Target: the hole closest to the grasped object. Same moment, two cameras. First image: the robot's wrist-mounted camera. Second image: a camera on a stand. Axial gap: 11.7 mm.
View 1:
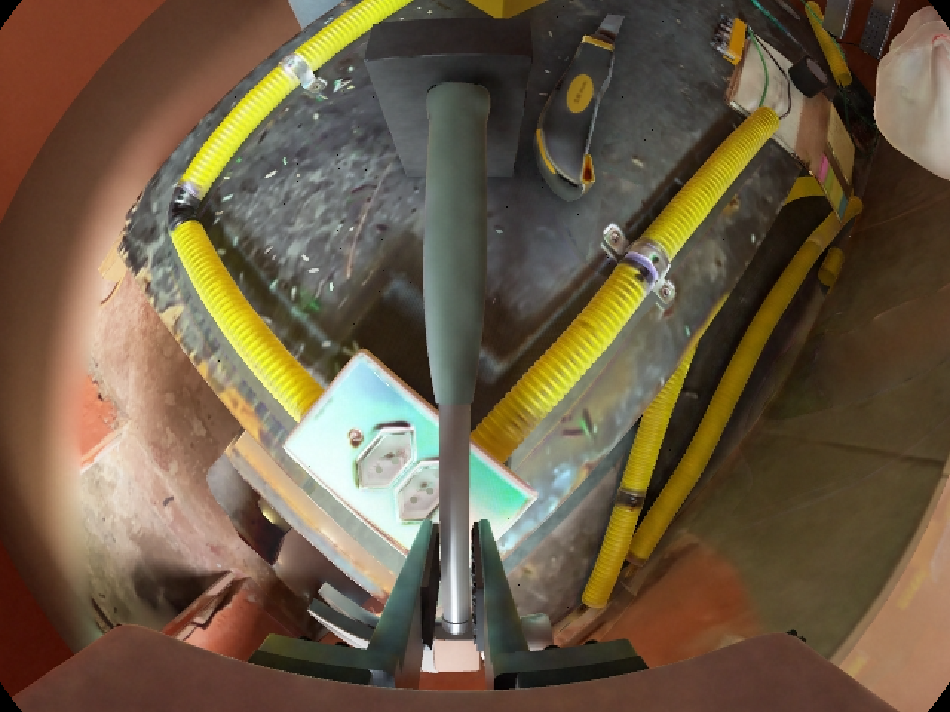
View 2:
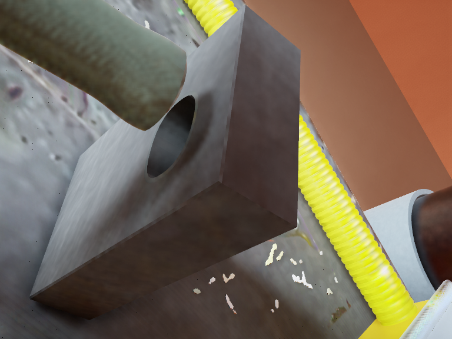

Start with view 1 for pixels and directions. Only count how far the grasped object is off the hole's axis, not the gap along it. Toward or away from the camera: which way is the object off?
Toward the camera
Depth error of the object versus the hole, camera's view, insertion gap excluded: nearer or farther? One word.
nearer
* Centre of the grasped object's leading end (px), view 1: [459, 94]
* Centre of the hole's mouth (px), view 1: [458, 96]
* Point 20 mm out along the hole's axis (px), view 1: [456, 129]
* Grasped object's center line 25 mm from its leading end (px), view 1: [457, 142]
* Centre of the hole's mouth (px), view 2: [170, 135]
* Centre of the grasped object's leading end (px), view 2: [167, 93]
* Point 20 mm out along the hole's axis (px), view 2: [114, 101]
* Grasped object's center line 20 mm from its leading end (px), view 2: [103, 52]
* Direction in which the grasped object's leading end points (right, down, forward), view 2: [0.76, 0.45, 0.47]
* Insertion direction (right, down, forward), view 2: [0.76, 0.46, 0.47]
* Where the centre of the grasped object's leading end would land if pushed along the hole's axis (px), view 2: [201, 115]
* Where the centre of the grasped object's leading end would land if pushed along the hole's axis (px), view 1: [460, 75]
